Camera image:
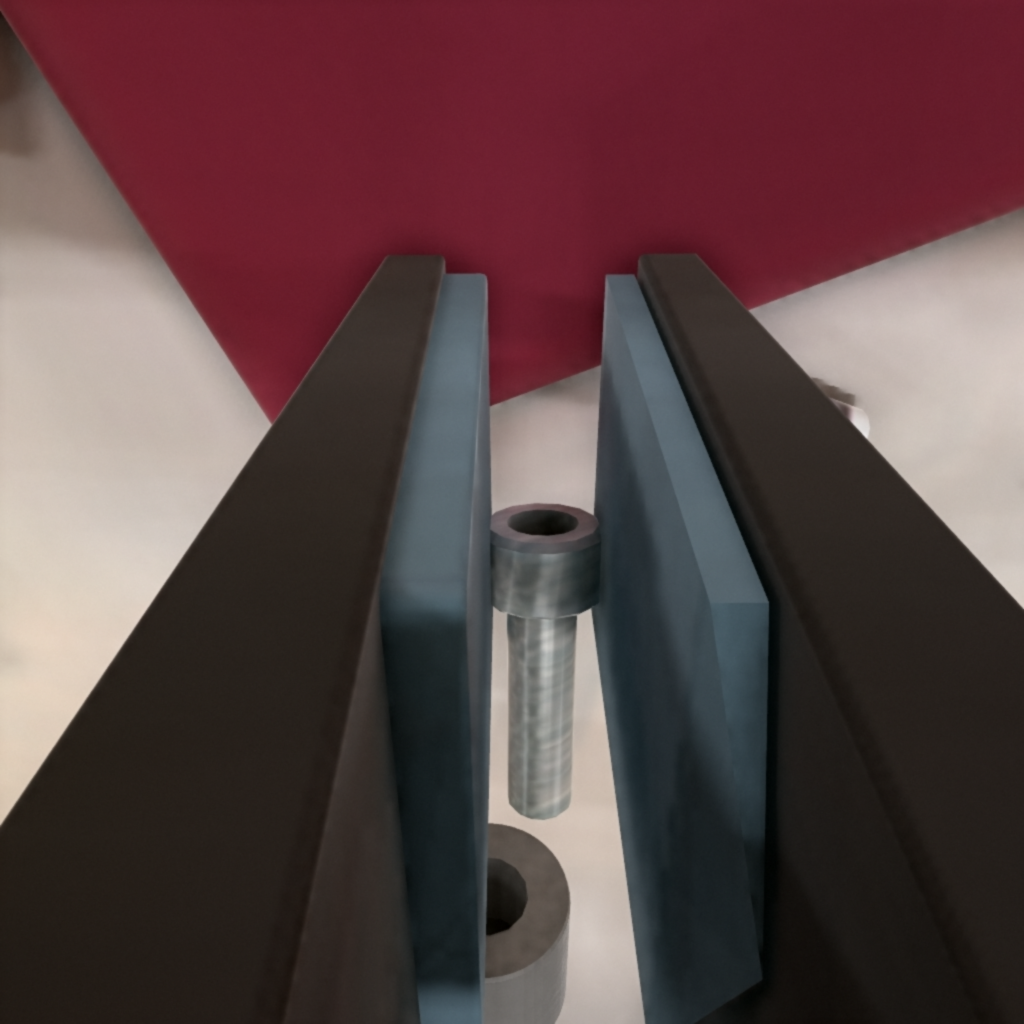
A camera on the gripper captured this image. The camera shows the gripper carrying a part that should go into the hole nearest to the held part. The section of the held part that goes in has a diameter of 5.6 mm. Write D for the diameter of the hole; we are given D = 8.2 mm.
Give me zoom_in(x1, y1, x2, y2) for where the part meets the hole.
zoom_in(150, 454, 720, 1024)
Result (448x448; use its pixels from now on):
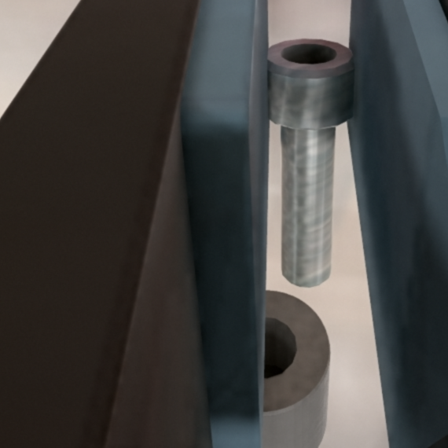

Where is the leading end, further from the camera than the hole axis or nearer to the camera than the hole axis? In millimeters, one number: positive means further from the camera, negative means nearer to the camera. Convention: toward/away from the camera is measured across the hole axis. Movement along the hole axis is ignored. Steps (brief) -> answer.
Leading end at [306, 273], hole at [263, 346]
Gap along the axis ≈ 14.5 mm
Pushed straight in, it lands at [304, 347]
Its miss has a component of 1.9 px nearer to the camera
Scale that way ≈ 7.55 px/mm
Offset = 1.9 / 7.55 = 0.3 mm
Answer: -0.3

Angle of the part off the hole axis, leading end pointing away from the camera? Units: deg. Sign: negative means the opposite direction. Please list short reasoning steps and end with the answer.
Leading end at [306, 273]
20 mm back along its center line: [308, 109]
If it were straight, that would be at [308, 139]
The difference has a component of 35.0 px further from the camera
At about 6.86 px/mm, that's 35.0 / 6.86 = 5.1 mm
Its rear end leans asin(5.1 / 20) = 15° that way, so its leading end points nearer to the camera
Answer: -15
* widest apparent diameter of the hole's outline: 66 px
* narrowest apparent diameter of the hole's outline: 60 px
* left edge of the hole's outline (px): [230, 346]
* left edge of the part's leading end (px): [281, 273]
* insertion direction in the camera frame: [0.01, 0.82, 0.58]
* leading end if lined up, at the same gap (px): [260, 271]
